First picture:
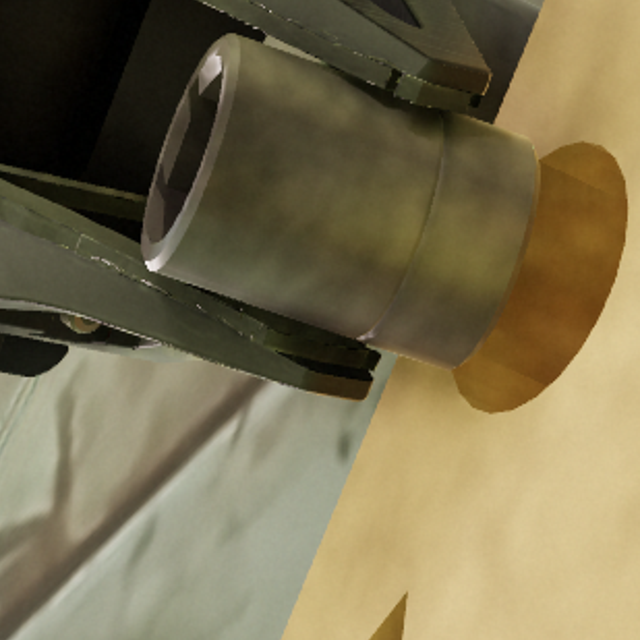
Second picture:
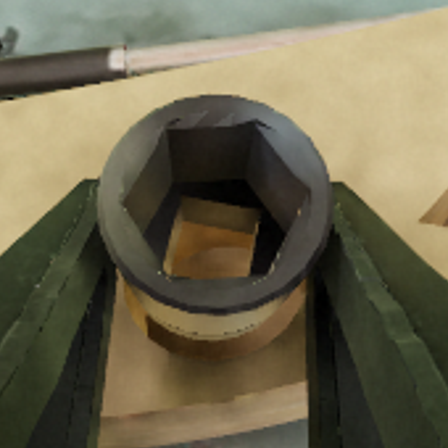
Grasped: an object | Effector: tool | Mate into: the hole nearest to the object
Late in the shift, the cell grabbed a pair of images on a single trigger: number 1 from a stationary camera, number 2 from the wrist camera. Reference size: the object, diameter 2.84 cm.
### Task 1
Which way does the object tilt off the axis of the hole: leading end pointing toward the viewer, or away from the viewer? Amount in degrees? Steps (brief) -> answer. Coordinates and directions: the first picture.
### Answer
If it were straight, the object would be seen about 61° from end-on
It's seen about 75° from end-on
Its back end leans 75 - 61 = 14° away from the viewer, so its leading end points toward the viewer
Answer: 14° toward
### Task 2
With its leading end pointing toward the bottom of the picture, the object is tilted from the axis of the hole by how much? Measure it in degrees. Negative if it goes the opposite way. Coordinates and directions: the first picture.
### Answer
-5
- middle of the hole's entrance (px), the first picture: [536, 276]
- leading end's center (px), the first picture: [492, 256]
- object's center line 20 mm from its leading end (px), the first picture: [332, 200]
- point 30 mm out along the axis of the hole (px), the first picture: [326, 180]
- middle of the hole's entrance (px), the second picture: [214, 274]
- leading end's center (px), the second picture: [210, 261]
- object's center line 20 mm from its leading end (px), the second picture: [213, 234]
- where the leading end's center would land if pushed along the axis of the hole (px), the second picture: [214, 275]
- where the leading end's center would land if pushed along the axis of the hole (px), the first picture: [535, 276]
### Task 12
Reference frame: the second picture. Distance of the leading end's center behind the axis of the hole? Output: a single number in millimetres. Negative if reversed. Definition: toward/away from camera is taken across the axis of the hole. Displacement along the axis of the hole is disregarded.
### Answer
-0.3
